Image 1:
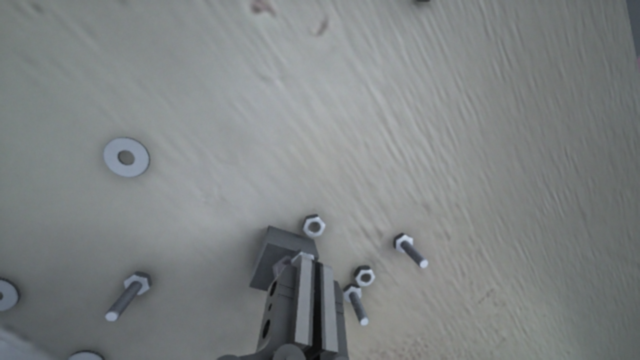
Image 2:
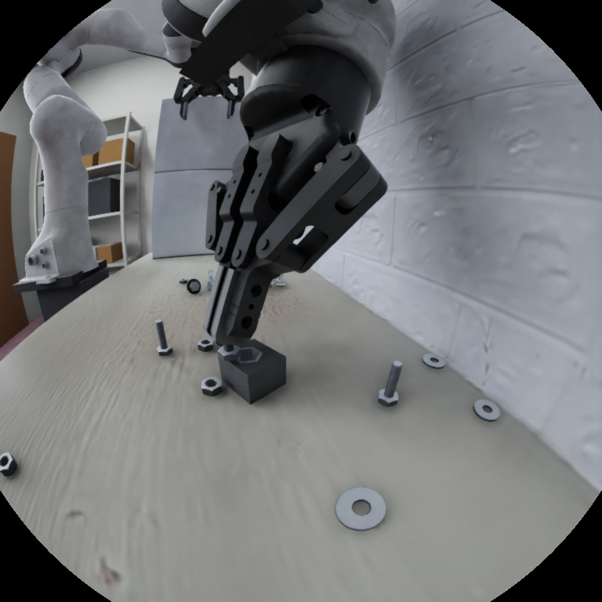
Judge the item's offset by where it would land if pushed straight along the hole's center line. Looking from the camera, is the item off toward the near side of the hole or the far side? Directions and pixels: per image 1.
Near side
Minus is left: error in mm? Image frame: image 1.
7.7 mm
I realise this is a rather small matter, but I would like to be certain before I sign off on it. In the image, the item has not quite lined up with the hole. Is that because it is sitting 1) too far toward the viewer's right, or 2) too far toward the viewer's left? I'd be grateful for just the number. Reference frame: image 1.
1
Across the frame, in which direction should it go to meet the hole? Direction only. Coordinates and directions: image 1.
left
